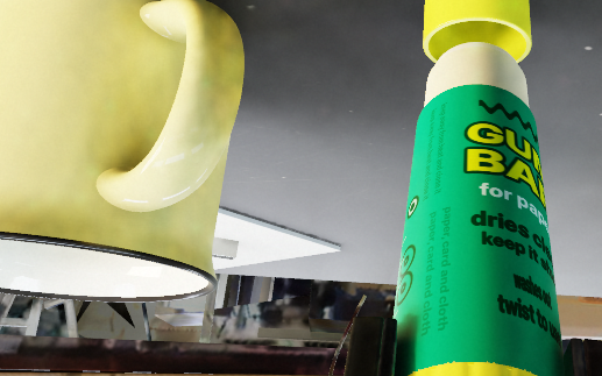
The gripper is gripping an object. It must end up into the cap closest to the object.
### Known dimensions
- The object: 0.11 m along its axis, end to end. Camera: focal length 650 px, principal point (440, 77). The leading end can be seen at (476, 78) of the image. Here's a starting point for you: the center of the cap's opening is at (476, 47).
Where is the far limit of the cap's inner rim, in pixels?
(477, 70)

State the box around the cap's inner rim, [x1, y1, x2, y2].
[428, 20, 525, 70]

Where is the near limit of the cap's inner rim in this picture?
(476, 20)

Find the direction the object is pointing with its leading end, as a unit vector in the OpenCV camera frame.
[0.05, -0.57, 0.82]

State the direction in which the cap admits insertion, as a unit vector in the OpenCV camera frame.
[0.02, -0.88, 0.47]

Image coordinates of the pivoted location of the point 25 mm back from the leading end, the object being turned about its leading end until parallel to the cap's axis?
(477, 164)

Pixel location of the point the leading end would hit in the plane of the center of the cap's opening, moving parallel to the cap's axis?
(476, 48)

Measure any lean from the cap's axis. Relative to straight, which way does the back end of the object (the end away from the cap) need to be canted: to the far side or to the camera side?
Far side

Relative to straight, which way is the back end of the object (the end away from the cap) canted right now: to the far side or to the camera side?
Camera side
